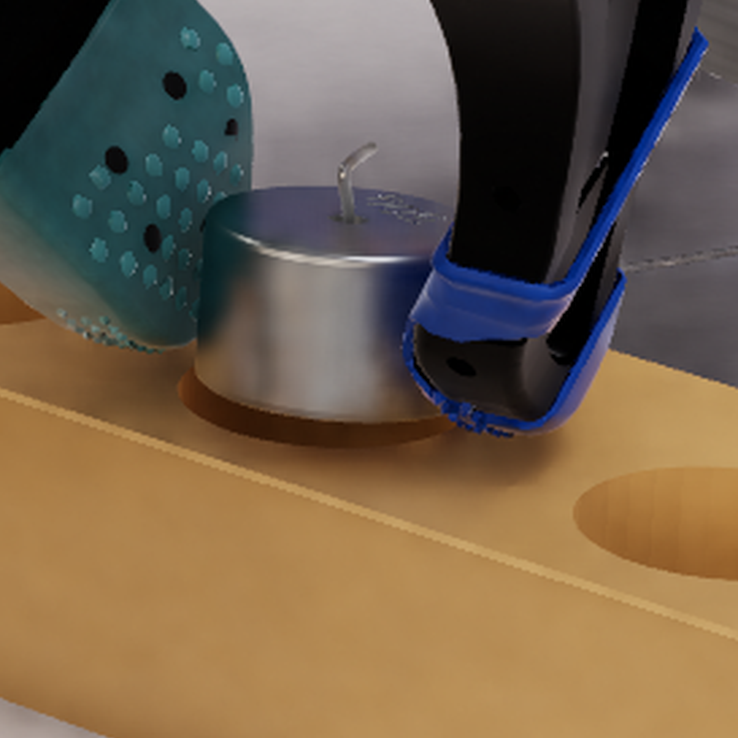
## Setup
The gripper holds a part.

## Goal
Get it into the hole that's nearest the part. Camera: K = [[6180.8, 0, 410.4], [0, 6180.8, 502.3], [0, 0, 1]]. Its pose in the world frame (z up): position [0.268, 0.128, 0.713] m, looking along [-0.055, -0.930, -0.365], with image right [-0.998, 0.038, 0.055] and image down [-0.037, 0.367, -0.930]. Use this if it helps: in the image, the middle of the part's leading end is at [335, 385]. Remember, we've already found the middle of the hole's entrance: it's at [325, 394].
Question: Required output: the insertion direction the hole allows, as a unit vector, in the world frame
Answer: [0.00, 0.00, -1.00]
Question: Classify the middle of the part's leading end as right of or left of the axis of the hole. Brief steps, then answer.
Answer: Bottom at [335, 385], hole at [325, 394]
Gap along the axis ≈ 2.3 mm
Pushed straight in, it lands at [334, 410]
Its miss has a component of 10.1 px right
Scale that way ≈ 11.54 px/mm
Offset = 10.1 / 11.54 = 0.9 mm
=> Right
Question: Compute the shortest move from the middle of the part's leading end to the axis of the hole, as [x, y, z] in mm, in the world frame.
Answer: [0.7, -3.7, 0.0]
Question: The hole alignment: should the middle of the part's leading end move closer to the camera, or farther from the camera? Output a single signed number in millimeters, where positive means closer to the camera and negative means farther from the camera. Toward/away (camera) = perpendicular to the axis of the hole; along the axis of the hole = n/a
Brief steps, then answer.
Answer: Bottom at [335, 385], hole at [325, 394]
Gap along the axis ≈ 2.3 mm
Pushed straight in, it lands at [334, 410]
Its miss has a component of 14.9 px closer to the camera
Scale that way ≈ 4.04 px/mm
Offset = 14.9 / 4.04 = 3.7 mm
=> -3.7
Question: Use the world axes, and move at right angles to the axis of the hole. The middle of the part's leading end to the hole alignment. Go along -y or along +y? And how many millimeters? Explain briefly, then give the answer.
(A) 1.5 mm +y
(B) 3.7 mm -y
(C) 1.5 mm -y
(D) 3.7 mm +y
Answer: Move right ≈ -0.9 mm, along [-1.00, 0.04, 0.00]
Move farther from the camera ≈ 3.7 mm, along [-0.04, -1.00, 0.00]
y: -0.9 × 0.04 + 3.7 × -1.0 = -3.7 mm
=> B
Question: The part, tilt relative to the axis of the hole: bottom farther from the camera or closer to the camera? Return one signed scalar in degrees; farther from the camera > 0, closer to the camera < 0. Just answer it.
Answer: -5
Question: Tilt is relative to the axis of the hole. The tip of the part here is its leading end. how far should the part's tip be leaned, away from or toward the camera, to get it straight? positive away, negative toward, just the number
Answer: +5°
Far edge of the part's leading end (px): [337, 348]
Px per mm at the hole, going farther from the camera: 4.0
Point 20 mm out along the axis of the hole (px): [336, 176]
